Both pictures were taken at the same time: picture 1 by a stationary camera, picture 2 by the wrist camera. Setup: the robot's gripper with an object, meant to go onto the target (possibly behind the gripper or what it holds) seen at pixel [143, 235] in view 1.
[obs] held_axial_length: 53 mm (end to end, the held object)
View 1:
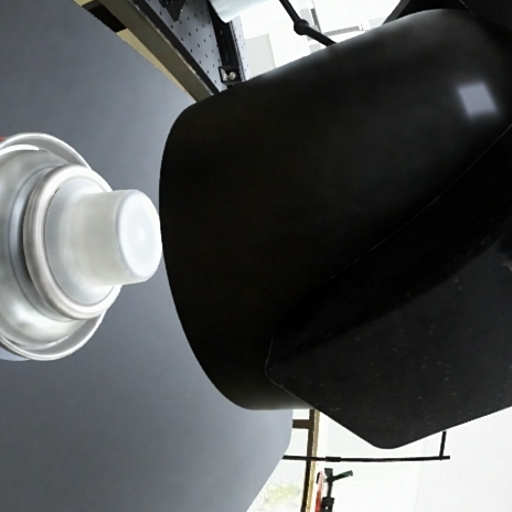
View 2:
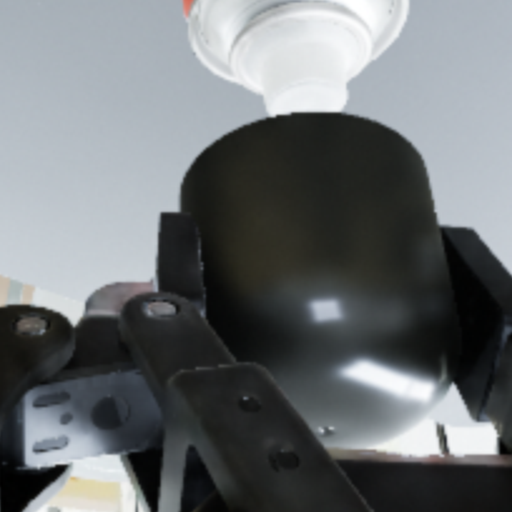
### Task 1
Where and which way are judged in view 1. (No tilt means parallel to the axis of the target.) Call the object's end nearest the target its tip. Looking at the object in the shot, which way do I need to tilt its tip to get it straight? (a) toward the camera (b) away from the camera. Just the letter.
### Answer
a
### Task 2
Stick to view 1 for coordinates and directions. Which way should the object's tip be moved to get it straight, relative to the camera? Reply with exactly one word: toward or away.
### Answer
toward
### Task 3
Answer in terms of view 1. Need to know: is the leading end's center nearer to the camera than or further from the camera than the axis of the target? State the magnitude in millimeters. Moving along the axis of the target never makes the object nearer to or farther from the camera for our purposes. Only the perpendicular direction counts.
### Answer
further, 0.1 mm
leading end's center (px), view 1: [255, 250]
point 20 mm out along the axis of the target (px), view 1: [245, 223]
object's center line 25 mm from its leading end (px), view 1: [401, 215]
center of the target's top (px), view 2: [306, 106]
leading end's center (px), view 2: [301, 198]
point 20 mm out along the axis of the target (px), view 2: [316, 185]
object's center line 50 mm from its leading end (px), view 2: [323, 415]
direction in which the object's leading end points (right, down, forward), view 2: [0.03, -0.79, 0.61]
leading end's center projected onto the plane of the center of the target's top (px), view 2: [291, 115]
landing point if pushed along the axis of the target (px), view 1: [145, 259]
